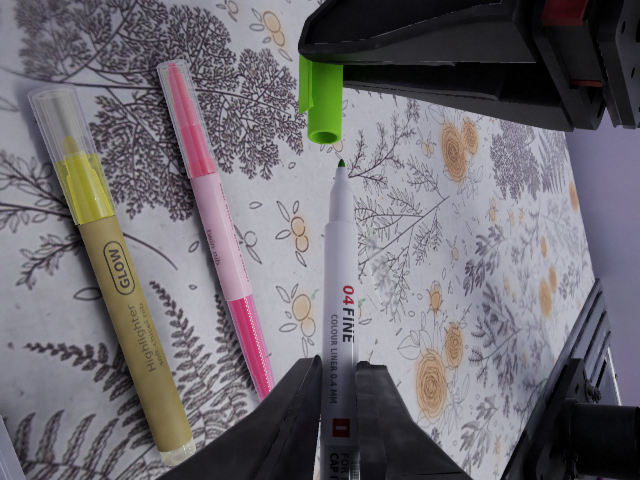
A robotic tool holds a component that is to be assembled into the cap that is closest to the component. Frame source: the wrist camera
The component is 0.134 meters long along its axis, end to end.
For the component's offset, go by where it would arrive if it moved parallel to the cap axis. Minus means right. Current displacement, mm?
-6 mm
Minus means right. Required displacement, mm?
6 mm
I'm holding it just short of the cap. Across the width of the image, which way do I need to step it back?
To the left.
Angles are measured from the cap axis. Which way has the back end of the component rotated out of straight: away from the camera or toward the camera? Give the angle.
Toward the camera, 7°
